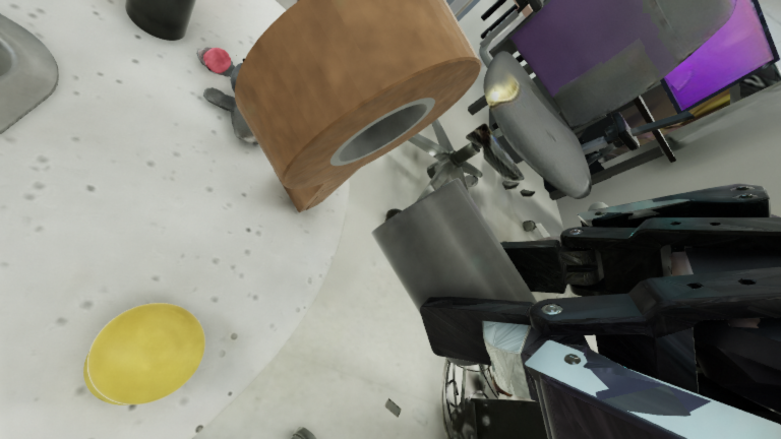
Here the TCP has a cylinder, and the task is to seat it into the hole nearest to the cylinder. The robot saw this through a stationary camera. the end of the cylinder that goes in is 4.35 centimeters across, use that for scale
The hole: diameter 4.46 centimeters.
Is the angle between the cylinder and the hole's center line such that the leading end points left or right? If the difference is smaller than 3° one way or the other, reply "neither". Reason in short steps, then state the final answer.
Leading end at (413, 205)
30 mm back along its center line: (451, 266)
If it were straight, that would be at (449, 266)
The difference has a component of 2.3 px right
At about 2.38 px/mm, that's 2.3 / 2.38 = 1.0 mm
Its back end leans asin(1.0 / 30) = 2° that way, so its leading end points left
=> neither
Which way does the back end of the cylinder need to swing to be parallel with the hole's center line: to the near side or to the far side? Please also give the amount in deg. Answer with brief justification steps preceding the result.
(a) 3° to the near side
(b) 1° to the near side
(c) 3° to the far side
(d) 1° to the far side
If it were straight, the cylinder would be seen about 91° from end-on
It's seen about 88° from end-on
Its back end leans 91 - 88 = 3° to the near side, so its leading end points to the far side
=> c
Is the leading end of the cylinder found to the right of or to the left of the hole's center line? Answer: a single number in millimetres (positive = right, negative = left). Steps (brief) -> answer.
Leading end at (413, 205), hole at (382, 134)
Gap along the axis ≈ 33.6 mm
Pushed straight in, it lands at (373, 136)
Its miss has a component of 8.7 px left
Scale that way ≈ 2.34 px/mm
Offset = 8.7 / 2.34 = 3.7 mm
=> -3.7
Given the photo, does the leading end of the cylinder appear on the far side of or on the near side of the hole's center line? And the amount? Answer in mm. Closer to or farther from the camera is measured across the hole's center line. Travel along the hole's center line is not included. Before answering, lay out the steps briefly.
Leading end at (413, 205), hole at (382, 134)
Gap along the axis ≈ 33.6 mm
Pushed straight in, it lands at (373, 136)
Its miss has a component of 3.3 px to the near side
Scale that way ≈ 0.53 px/mm
Offset = 3.3 / 0.53 = 6.2 mm
=> near side, 6.2 mm
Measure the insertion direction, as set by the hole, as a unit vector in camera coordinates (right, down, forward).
[-0.50, -0.86, -0.02]
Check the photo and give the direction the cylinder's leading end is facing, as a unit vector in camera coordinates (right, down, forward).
[-0.53, -0.85, 0.03]
